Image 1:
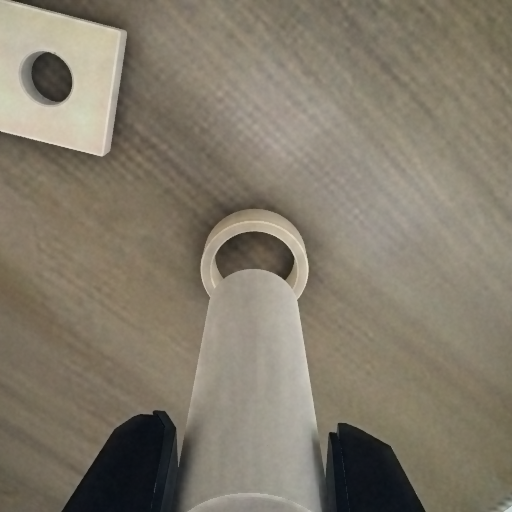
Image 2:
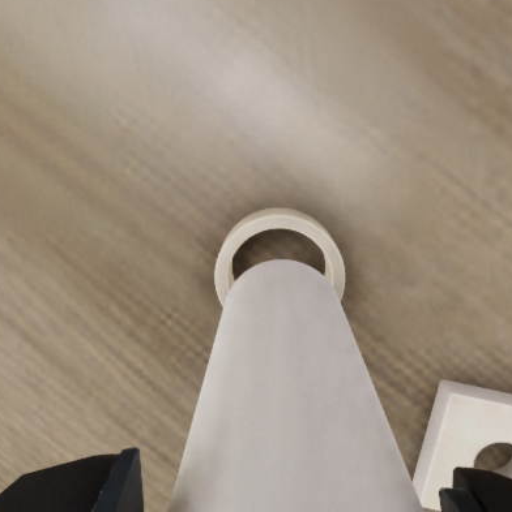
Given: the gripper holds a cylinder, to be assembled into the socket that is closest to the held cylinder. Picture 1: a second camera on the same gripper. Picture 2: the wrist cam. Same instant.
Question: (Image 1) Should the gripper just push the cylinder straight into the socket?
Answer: Yes. It's lined up and straight, so slide it straight in.

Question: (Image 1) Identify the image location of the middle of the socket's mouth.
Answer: [254, 272]

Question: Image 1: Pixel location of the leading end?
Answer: [253, 309]

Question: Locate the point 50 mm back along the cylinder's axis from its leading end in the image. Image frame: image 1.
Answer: [251, 408]

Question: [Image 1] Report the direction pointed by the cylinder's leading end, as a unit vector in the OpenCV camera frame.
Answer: [0.01, -0.38, 0.93]

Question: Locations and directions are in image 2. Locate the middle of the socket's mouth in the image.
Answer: [279, 279]

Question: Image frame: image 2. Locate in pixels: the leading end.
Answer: [282, 315]

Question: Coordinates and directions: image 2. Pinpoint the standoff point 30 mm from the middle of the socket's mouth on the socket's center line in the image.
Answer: [282, 316]

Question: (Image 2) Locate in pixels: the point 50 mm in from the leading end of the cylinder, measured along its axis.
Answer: [291, 452]

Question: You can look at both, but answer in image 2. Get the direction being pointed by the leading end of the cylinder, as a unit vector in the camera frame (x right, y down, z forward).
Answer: [0.08, -0.14, 0.99]

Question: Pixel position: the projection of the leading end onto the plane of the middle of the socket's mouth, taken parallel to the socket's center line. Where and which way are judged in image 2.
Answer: [279, 279]

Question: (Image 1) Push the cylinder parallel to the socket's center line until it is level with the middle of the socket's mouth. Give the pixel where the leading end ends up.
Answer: [254, 272]

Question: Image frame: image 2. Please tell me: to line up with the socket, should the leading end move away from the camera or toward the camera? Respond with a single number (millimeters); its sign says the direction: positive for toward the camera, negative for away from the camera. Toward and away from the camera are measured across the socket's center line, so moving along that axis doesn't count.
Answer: 0.0
